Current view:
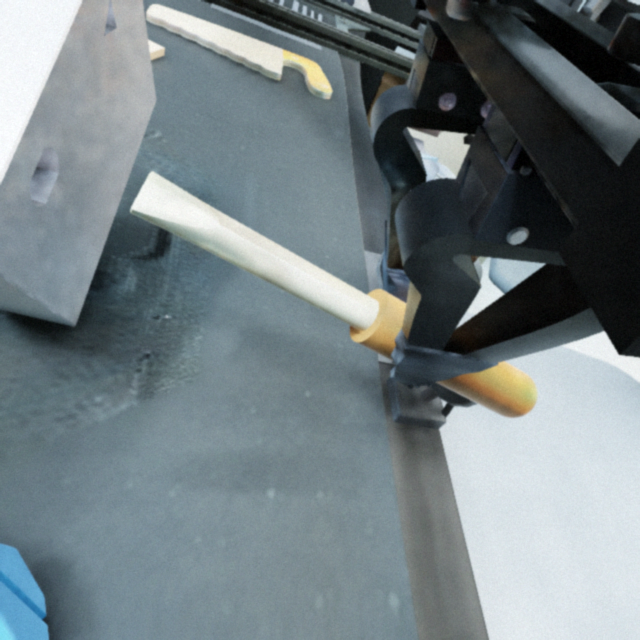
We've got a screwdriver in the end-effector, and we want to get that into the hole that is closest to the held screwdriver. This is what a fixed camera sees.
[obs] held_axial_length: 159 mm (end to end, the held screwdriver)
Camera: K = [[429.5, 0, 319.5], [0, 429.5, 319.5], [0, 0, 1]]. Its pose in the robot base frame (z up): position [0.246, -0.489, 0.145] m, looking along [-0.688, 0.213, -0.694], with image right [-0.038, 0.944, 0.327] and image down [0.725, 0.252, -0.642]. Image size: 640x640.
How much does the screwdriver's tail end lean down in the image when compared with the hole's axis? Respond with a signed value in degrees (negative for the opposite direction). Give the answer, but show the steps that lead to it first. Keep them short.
Leading end at [140, 191]
50 mm back along its center line: [301, 278]
If it were straight, that would be at [321, 246]
The difference has a component of 37.5 px down in the image
At about 3.41 px/mm, that's 37.5 / 3.41 = 11.0 mm
Its tail end leans asin(11.0 / 50) = 13° that way, so its leading end points up in the image
=> 13
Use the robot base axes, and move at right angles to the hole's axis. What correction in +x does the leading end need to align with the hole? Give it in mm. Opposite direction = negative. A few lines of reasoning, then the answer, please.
Move down in the image ≈ 3.6 mm, along [0.60, 0.00, -0.80]
Move away from the camera ≈ 2.8 mm, along [-0.80, 0.00, -0.60]
x: 3.6 × 0.6 + 2.8 × -0.8 = -0.1 mm
=> -0.1
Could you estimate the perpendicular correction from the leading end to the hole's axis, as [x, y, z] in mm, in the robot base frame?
[-0.2, 0.0, -4.6]
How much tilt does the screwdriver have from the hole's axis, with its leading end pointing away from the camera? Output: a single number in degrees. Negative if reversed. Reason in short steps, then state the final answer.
If it were straight, the screwdriver would be seen about 77° from end-on
It's seen about 86° from end-on
Its tail end leans 86 - 77 = 9° away from the camera, so its leading end points towards the camera
=> -9
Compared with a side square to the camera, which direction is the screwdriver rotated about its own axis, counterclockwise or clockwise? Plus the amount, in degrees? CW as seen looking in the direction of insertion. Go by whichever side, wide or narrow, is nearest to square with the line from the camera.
clockwise, 22°
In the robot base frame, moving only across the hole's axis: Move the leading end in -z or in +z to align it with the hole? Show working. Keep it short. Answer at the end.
Move down in the image ≈ 3.6 mm, along [0.60, 0.00, -0.80]
Move away from the camera ≈ 2.8 mm, along [-0.80, 0.00, -0.60]
z: 3.6 × -0.8 + 2.8 × -0.6 = -4.6 mm
=> -z
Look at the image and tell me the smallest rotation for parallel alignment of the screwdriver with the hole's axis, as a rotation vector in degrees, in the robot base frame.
[16, 0, 0]
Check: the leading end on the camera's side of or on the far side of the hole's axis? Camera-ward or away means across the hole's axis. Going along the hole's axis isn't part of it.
camera's side
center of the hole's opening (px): [45, 177]
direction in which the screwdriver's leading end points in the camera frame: [-0.82, -0.42, -0.40]
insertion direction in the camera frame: [-0.94, -0.25, -0.21]
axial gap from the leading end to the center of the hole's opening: 23.4 mm
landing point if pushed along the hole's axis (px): [42, 161]
